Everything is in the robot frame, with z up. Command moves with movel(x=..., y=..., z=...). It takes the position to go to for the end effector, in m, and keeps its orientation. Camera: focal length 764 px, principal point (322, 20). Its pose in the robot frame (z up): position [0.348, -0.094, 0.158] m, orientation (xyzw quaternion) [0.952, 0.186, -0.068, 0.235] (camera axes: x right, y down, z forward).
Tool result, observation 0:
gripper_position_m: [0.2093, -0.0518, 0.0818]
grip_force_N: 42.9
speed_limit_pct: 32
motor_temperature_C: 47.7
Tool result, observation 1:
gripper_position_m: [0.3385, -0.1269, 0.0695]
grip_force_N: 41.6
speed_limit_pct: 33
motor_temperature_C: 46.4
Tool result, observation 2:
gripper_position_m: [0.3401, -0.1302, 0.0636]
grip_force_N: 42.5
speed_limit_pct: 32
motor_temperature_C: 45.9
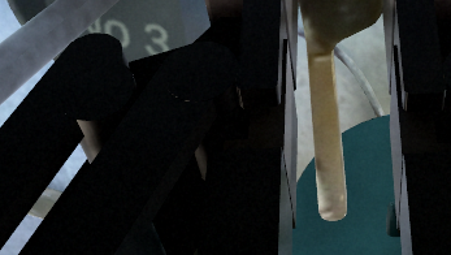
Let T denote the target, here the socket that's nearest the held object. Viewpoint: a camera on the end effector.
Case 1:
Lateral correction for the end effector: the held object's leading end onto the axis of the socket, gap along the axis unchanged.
movel(x=0.3436, y=-0.1223, z=0.0535)
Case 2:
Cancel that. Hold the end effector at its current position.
movel(x=0.3401, y=-0.1302, z=0.0636)
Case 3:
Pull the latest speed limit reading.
32%
